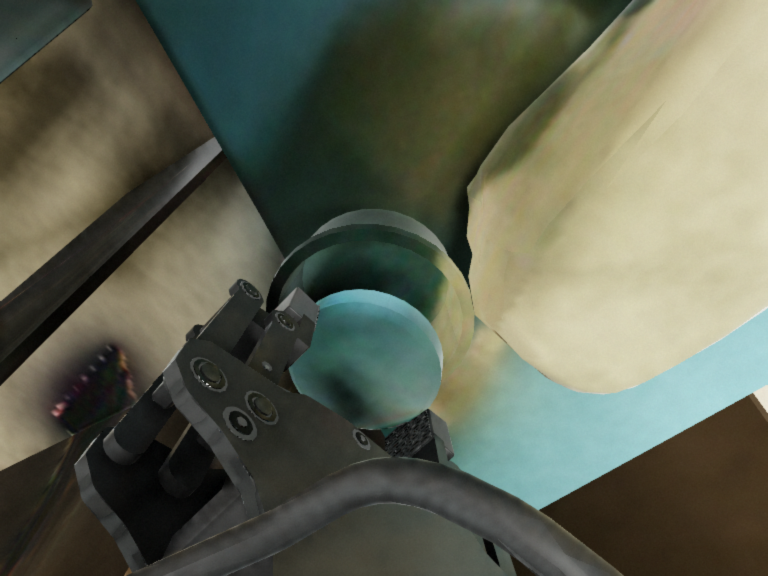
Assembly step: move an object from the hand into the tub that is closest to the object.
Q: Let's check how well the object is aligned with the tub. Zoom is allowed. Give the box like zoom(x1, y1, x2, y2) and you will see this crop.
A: zoom(190, 80, 580, 470)
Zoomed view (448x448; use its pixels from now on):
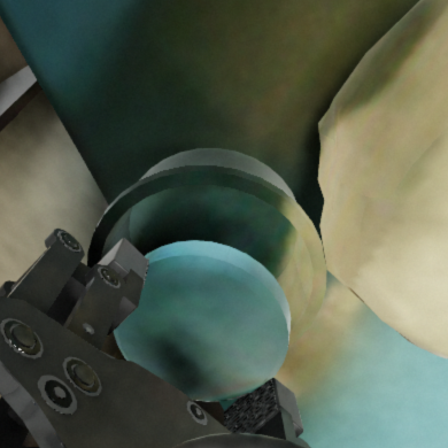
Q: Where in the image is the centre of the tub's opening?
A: (205, 280)
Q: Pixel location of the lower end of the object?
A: (205, 311)
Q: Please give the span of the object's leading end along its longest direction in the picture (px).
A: 168 px
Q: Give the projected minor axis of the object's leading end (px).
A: 135 px
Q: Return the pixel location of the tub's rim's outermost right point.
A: (311, 294)
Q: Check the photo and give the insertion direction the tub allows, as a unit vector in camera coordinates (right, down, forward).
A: [0.06, -0.51, 0.86]
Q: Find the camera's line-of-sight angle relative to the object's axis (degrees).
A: 37°
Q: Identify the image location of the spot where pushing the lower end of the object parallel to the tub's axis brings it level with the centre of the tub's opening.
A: (213, 252)
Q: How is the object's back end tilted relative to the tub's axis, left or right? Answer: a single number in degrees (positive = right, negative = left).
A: -6
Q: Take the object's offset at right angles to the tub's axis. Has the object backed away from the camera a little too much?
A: No
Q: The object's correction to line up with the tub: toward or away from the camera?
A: Away
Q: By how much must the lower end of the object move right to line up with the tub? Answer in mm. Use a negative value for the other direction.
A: -1.0
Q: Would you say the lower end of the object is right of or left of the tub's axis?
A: right
